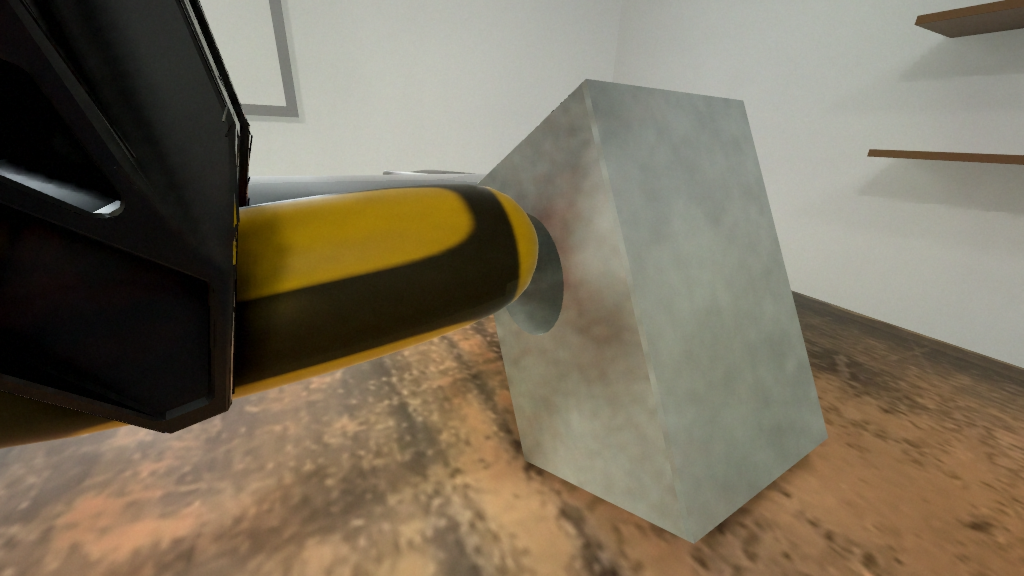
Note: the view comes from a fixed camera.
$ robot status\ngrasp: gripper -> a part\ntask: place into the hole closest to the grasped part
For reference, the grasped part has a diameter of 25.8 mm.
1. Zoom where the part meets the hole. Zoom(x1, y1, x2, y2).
zoom(240, 10, 730, 500)
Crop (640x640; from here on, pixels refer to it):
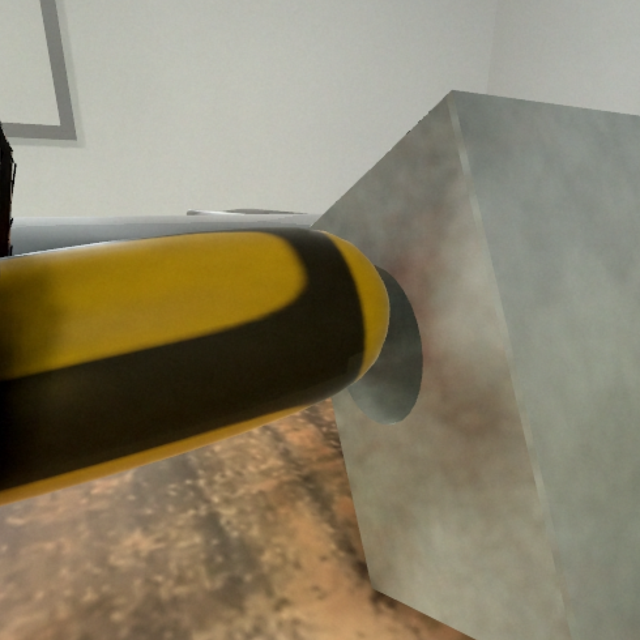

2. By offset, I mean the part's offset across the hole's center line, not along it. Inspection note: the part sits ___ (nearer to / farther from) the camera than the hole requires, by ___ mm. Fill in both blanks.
Nearer to, 6.7 mm

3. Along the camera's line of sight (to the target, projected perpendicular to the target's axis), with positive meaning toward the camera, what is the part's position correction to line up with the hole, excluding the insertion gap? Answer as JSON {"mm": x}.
{"mm": -6.7}

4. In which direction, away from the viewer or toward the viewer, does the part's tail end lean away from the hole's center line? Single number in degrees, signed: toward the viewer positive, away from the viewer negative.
-1

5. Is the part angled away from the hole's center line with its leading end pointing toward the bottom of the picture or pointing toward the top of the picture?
Up
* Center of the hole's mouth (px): (372, 346)
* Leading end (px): (376, 299)
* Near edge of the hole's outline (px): (421, 342)
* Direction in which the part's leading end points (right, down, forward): [0.85, -0.24, 0.46]
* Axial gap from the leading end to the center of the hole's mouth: 2.3 mm
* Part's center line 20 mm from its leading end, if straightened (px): (247, 315)
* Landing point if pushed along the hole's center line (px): (388, 298)
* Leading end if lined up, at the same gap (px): (360, 348)
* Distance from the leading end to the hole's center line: 9.8 mm
